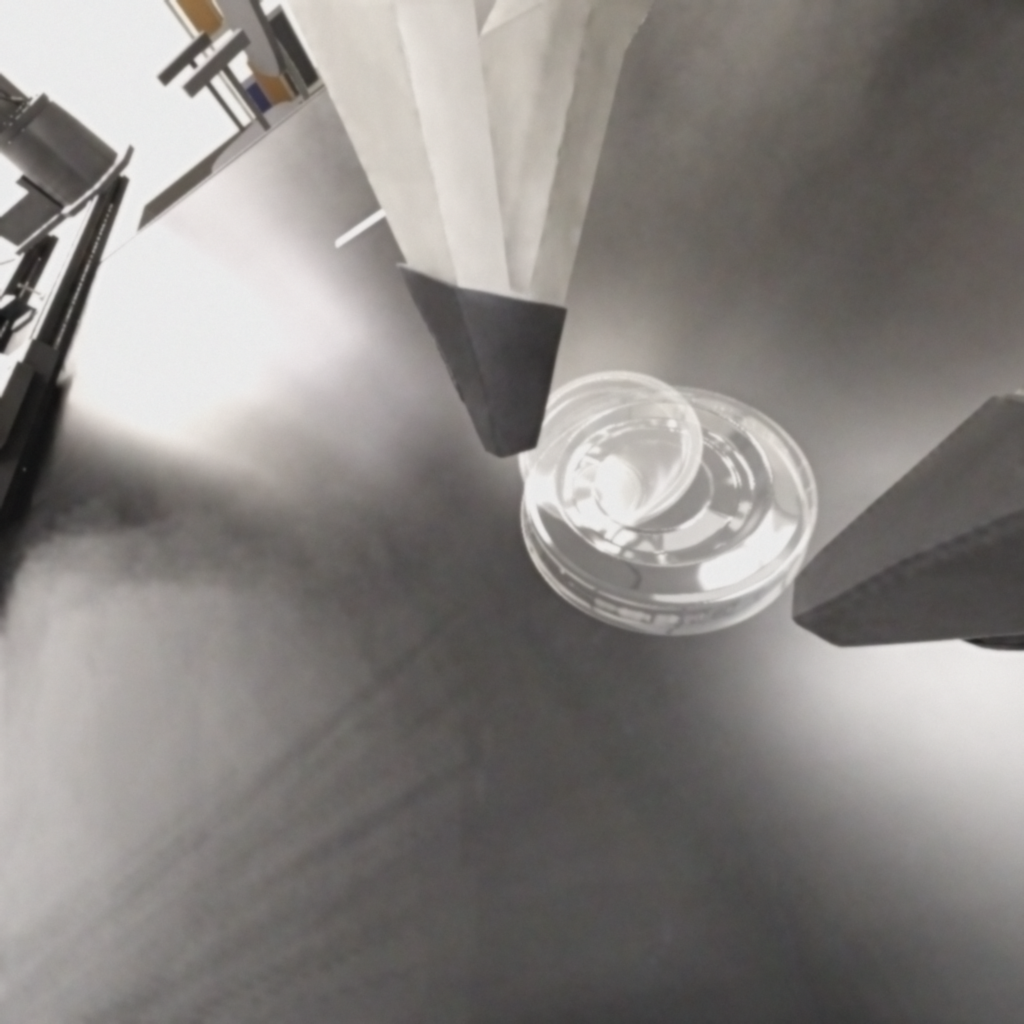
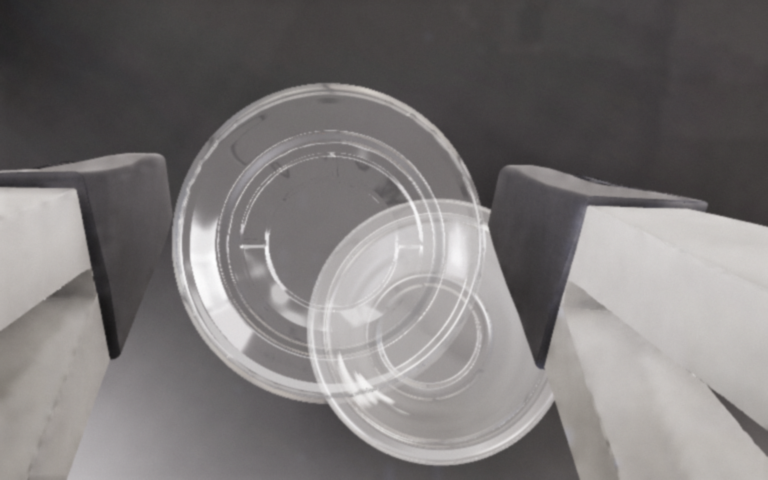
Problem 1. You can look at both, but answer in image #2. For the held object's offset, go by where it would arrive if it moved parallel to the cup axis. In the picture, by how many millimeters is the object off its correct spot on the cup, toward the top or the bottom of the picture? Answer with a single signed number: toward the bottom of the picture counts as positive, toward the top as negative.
-12.1 mm

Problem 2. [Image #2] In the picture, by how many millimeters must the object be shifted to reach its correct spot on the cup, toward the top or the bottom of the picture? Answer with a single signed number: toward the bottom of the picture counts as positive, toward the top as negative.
+12.1 mm

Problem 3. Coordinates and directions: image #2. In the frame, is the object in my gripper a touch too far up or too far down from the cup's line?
up

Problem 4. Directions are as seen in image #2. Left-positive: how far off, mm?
17.0 mm

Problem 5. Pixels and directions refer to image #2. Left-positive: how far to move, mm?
-17.0 mm

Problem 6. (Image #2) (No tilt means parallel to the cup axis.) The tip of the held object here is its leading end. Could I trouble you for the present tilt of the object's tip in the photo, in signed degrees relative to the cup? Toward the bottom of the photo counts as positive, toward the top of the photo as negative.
-9°

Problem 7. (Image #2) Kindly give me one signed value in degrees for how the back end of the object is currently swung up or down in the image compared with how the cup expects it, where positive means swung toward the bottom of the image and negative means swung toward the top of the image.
+9°

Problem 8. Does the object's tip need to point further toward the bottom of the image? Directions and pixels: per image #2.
Yes

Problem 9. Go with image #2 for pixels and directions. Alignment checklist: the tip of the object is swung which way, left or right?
left

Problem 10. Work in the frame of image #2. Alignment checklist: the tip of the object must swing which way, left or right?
right

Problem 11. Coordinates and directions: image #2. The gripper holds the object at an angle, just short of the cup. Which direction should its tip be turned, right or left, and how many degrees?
Right, 5 degrees
